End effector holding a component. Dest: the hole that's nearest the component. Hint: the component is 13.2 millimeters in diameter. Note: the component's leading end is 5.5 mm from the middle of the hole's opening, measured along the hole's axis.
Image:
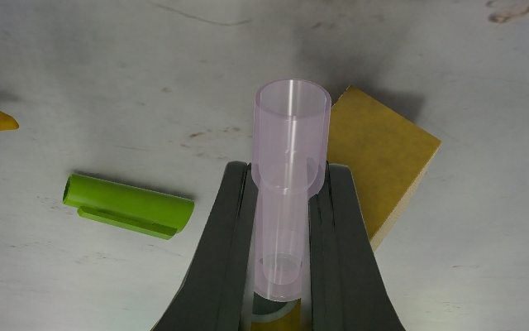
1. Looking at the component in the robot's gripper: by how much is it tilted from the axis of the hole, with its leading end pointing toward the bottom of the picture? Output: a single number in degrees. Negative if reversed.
28
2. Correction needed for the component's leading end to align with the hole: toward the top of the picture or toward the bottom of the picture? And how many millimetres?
up, 0.4 mm
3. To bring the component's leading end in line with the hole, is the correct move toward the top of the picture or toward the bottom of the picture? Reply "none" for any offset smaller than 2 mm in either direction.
none
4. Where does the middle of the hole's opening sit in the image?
(261, 279)
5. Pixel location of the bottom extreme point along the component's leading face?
(282, 302)
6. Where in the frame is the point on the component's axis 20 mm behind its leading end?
(286, 196)
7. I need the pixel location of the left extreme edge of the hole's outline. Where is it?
(226, 280)
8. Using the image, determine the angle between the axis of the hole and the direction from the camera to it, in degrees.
13°
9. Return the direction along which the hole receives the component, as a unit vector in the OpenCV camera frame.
[0.02, 0.40, 0.92]
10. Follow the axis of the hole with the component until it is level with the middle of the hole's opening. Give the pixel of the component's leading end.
(280, 281)
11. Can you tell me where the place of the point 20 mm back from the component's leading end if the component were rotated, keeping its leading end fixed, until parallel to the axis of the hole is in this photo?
(281, 245)
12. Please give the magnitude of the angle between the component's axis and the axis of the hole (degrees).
28°
